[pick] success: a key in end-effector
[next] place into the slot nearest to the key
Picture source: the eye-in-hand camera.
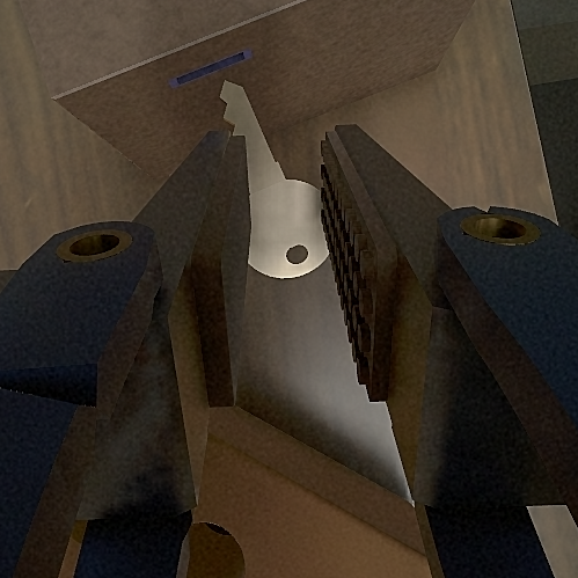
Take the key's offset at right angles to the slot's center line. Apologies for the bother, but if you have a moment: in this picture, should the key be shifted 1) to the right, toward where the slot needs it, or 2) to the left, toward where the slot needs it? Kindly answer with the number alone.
2
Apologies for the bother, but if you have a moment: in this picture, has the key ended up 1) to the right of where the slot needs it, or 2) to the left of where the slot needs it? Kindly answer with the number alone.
1
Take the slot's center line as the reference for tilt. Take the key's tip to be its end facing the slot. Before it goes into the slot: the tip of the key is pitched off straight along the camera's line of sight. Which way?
Toward the lens
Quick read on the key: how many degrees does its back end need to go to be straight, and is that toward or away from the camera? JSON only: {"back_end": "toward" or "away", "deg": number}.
{"back_end": "toward", "deg": 6}
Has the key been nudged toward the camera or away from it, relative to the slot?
Toward it
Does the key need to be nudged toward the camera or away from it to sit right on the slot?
Away from it
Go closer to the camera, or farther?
Farther.
